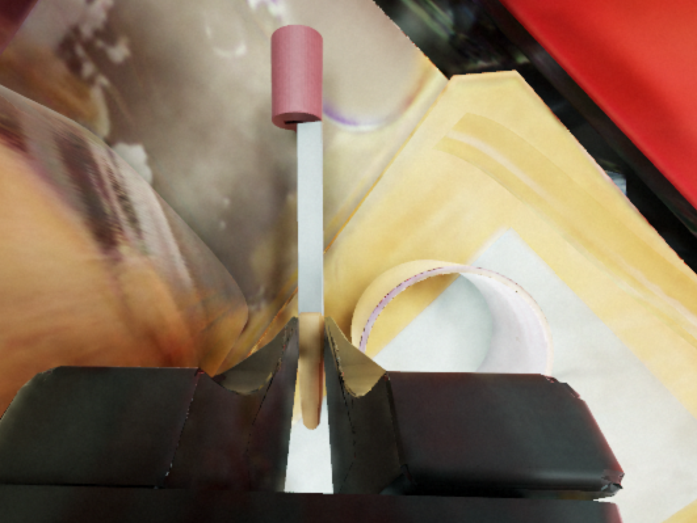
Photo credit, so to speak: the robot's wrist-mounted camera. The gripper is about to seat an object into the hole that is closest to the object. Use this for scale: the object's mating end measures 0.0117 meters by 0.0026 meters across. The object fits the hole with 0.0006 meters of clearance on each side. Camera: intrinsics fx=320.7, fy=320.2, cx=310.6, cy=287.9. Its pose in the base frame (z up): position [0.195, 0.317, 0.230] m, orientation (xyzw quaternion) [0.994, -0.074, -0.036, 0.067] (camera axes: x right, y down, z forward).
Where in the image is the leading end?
(309, 123)
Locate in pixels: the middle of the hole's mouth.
(296, 122)
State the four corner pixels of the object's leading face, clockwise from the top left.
(297, 123), (321, 120), (322, 123), (298, 125)
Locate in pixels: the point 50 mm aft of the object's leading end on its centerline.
(310, 228)
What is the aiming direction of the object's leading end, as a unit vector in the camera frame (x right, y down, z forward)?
[0.00, -1.00, 0.03]
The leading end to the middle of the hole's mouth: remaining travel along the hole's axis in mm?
2.2 mm
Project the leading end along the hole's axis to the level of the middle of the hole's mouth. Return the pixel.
(309, 118)
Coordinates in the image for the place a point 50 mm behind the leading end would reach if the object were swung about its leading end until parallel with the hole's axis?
(309, 230)
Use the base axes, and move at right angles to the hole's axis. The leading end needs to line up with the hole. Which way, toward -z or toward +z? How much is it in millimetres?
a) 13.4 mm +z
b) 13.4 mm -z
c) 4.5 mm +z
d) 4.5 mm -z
d
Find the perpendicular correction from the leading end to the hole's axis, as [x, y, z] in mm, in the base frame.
[-6.5, 1.0, -4.5]
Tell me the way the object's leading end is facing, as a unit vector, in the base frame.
[0.14, 0.98, -0.17]
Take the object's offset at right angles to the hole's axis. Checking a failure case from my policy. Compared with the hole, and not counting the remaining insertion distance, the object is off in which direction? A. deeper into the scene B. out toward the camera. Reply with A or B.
B
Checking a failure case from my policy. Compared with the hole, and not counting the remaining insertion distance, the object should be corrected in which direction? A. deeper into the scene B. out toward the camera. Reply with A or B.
A
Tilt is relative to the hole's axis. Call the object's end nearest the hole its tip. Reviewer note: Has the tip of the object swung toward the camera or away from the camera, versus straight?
The tip has swung 10° away from the camera.
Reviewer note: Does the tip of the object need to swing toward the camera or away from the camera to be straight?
The tip needs to swing 10° toward the camera.
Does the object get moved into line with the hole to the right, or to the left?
left
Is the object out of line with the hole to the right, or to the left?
right
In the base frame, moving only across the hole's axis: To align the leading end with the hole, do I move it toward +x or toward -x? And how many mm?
-x, 6.5 mm
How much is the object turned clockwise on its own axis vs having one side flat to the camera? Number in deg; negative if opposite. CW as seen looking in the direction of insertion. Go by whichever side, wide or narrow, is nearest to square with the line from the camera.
-10
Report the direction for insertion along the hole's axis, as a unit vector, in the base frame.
[0.16, 0.99, 0.00]
